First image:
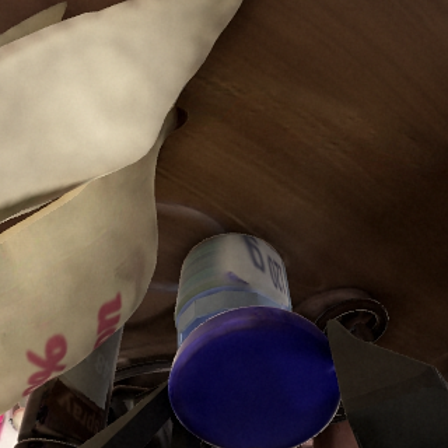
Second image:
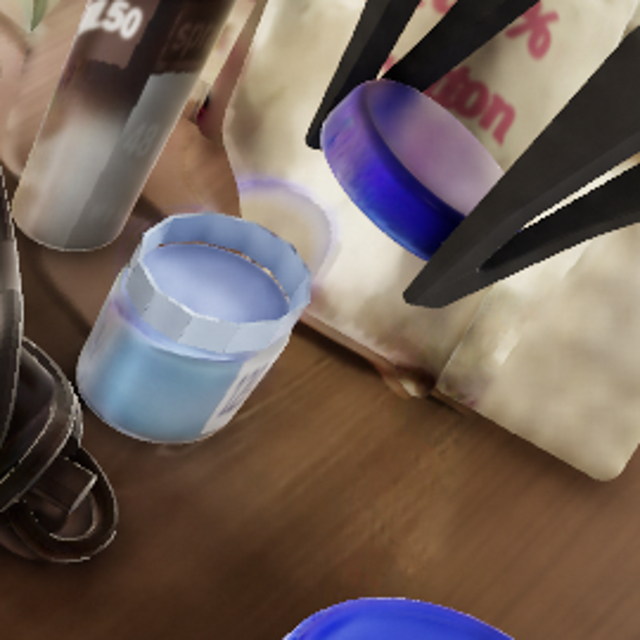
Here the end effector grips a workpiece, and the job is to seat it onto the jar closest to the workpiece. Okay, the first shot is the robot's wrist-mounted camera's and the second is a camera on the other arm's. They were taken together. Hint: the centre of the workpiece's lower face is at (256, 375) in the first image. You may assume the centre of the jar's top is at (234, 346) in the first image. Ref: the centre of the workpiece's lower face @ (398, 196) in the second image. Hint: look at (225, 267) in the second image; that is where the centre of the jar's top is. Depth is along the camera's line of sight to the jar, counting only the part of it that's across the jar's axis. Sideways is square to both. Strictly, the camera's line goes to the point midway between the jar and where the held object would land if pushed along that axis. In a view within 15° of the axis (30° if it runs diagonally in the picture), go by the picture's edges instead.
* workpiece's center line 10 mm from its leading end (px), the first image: (256, 393)
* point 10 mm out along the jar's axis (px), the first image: (234, 364)
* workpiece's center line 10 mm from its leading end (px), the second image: (433, 164)
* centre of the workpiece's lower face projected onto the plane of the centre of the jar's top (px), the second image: (322, 301)
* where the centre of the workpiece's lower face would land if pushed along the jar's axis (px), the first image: (253, 303)
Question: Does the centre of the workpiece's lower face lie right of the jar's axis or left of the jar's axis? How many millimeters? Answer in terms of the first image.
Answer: right, 9.0 mm
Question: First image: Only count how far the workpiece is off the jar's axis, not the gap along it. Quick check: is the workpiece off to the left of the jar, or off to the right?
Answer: It's off to the right.
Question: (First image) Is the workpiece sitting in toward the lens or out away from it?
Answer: in
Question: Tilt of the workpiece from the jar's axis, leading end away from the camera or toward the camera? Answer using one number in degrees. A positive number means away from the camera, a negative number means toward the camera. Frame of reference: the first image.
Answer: +19
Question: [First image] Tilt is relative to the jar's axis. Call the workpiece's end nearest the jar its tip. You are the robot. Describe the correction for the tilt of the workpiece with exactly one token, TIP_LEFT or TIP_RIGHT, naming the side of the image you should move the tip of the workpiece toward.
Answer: TIP_LEFT
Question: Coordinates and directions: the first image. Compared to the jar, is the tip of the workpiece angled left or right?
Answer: Right.
